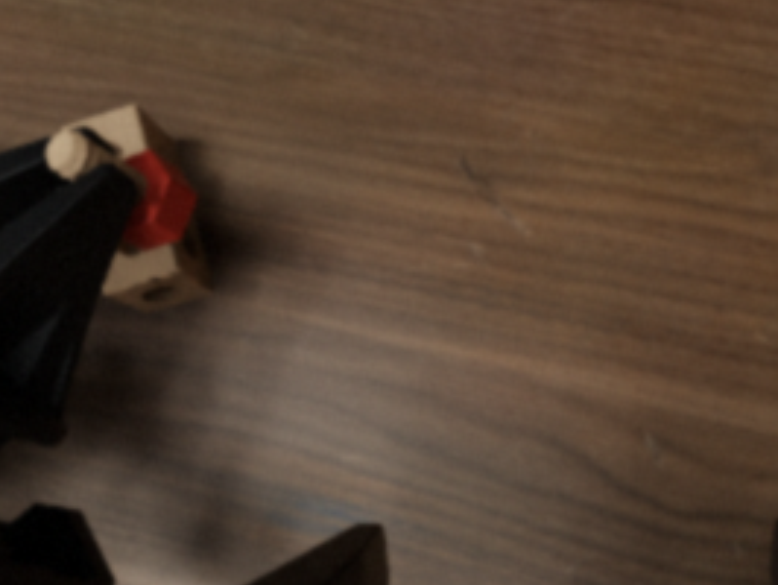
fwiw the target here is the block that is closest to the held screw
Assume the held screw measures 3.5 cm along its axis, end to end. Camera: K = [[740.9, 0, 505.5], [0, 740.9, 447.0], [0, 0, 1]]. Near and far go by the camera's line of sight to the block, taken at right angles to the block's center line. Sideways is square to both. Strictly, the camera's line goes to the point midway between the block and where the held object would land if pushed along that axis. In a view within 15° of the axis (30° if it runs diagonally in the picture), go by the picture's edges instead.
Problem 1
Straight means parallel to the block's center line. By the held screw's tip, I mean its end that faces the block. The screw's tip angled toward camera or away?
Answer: toward
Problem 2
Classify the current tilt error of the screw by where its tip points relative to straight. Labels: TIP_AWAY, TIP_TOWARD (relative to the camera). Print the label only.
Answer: TIP_TOWARD
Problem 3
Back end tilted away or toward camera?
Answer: away
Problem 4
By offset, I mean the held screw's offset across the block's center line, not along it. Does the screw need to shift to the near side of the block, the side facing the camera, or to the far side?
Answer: far
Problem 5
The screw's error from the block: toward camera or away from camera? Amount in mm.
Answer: Toward camera, 24.7 mm.
